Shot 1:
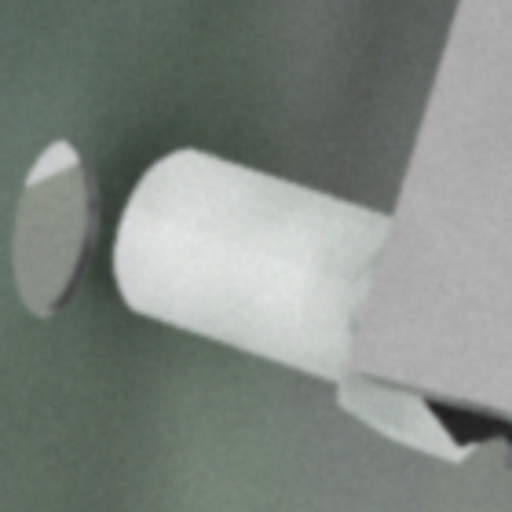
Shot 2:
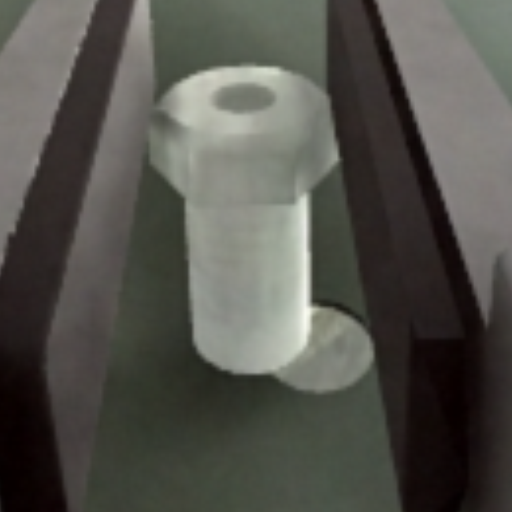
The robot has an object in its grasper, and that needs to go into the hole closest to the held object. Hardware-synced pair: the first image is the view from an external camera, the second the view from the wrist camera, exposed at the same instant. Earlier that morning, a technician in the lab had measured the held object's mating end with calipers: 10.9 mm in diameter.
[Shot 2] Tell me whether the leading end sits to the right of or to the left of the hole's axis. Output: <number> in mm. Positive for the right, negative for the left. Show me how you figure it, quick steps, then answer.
Leading end at (251, 337), hole at (316, 343)
Gap along the axis ≈ 3.7 mm
Pushed straight in, it lands at (252, 364)
Its miss has a component of 64.7 px to the left
Scale that way ≈ 10.26 px/mm
Offset = 64.7 / 10.26 = 6.3 mm
Answer: -6.3

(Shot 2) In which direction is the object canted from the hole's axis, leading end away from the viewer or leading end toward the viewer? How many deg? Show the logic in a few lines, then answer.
Leading end at (251, 337)
20 mm back along its center line: (244, 149)
If it were straight, that would be at (245, 169)
The difference has a component of 22.2 px away from the viewer
At about 7.3 px/mm, that's 22.2 / 7.3 = 3.0 mm
Its back end leans asin(3.0 / 20) = 9° that way, so its leading end points toward the viewer
Answer: 9° toward

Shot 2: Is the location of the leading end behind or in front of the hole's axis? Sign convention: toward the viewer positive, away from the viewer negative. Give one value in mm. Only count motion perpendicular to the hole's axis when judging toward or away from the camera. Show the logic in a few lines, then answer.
Shot 2: leading end at (251, 337), hole at (316, 343)
Shot 1: leading end at (157, 228), hole at (55, 228)
Let g be the gap along the axis, d the offset away from shot 2's camera, and s the offset to the right in shot 2
s ≈ -6.3 mm
In shot 2 it looks 0.3 mm out along the axis: 0.66 g + 0.75 d + 0.04 s = 0.3
In shot 1 it looks 6.4 mm out along the axis: 0.88 g - 0.11 d - 0.46 s = 6.4
Solving: g = 3.7 mm, d = -2.5 mm
Answer: 2.5
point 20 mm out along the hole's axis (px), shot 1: (334, 274)
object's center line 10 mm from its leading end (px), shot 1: (288, 273)
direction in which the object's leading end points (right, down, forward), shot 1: [-0.81, -0.30, 0.50]
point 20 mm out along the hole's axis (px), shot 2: (318, 184)
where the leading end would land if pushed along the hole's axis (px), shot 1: (106, 219)

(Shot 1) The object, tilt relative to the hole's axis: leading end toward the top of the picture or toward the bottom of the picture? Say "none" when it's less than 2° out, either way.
up

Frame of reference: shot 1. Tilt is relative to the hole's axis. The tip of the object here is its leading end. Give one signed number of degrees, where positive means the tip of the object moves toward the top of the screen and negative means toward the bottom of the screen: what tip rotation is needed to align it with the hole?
-9
